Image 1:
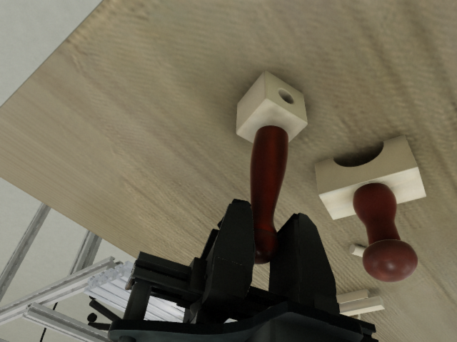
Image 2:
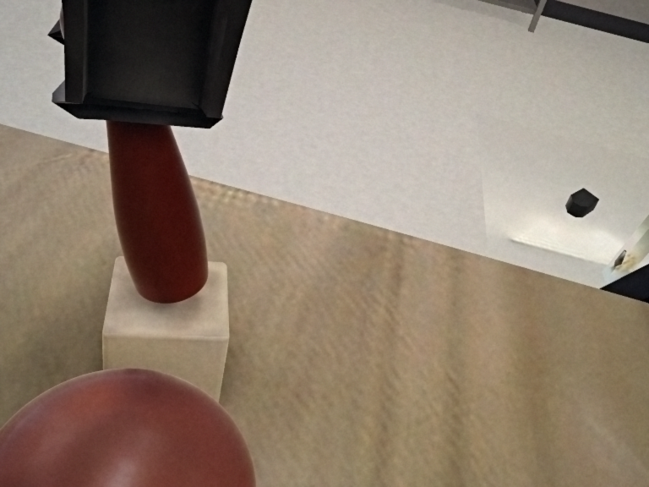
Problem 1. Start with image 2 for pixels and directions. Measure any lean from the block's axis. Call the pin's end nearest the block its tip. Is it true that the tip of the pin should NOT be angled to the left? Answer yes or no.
no

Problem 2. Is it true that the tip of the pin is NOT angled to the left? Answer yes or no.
yes

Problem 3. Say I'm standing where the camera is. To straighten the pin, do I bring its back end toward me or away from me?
Away

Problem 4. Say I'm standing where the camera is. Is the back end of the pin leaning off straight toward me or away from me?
Toward

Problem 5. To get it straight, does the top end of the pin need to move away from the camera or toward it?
Away
